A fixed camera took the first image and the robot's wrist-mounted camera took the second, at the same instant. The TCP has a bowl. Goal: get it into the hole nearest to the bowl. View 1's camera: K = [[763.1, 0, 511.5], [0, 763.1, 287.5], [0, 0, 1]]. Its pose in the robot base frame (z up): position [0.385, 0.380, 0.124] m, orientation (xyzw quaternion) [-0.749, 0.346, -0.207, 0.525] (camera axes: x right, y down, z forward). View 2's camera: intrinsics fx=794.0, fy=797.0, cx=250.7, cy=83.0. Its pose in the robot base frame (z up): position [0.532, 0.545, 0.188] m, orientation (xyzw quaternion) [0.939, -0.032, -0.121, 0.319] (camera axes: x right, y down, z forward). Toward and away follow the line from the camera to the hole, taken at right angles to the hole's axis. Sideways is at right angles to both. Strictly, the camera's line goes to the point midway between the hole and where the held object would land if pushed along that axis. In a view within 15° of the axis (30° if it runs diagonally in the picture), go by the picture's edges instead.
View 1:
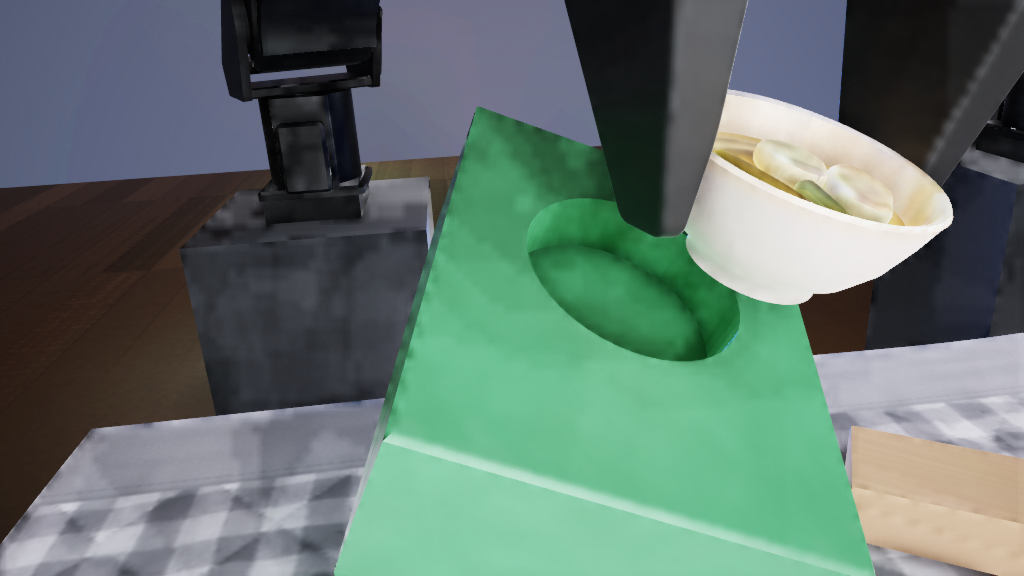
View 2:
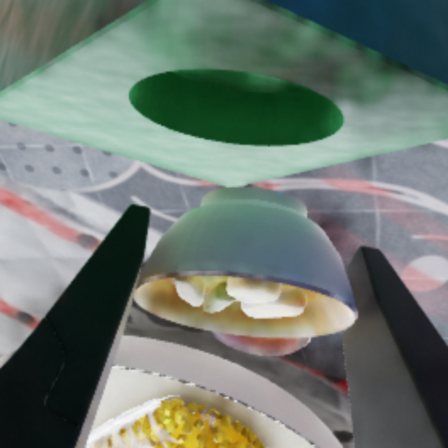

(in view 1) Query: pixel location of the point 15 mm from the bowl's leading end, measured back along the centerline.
(792, 181)
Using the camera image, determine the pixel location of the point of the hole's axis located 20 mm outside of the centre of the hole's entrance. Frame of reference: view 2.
(222, 216)
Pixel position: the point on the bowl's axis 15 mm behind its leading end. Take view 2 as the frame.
(246, 282)
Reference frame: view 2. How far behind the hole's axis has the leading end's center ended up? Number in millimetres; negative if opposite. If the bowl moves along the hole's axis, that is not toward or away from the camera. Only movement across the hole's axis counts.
14.0
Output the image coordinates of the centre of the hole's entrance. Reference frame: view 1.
(635, 272)
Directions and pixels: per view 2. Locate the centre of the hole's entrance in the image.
(235, 112)
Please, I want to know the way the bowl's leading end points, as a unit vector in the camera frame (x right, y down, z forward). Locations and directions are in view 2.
[0.10, -0.86, 0.50]
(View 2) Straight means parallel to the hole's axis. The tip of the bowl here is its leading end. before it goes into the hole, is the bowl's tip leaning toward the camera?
no
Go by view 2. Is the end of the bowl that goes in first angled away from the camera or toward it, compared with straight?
away
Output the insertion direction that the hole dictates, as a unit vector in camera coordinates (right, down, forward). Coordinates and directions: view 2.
[0.11, -0.92, 0.37]
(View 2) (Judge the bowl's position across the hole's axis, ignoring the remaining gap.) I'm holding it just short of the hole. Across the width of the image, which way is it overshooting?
To the right.
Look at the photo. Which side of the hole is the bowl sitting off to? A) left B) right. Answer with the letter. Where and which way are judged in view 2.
B
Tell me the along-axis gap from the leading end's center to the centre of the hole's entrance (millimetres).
14.6
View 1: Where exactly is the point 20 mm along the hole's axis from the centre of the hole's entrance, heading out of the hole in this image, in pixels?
(688, 183)
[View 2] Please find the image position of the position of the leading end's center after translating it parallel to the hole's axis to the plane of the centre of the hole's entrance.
(262, 138)
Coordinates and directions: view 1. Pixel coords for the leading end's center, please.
(749, 263)
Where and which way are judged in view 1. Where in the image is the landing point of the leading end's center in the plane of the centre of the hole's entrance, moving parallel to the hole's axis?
(704, 325)
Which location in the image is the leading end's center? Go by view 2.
(254, 207)
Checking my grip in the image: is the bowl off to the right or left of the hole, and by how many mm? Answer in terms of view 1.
Right, 14.9 mm
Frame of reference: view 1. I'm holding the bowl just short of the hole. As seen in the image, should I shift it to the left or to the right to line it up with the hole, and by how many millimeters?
To the left, 14.9 mm
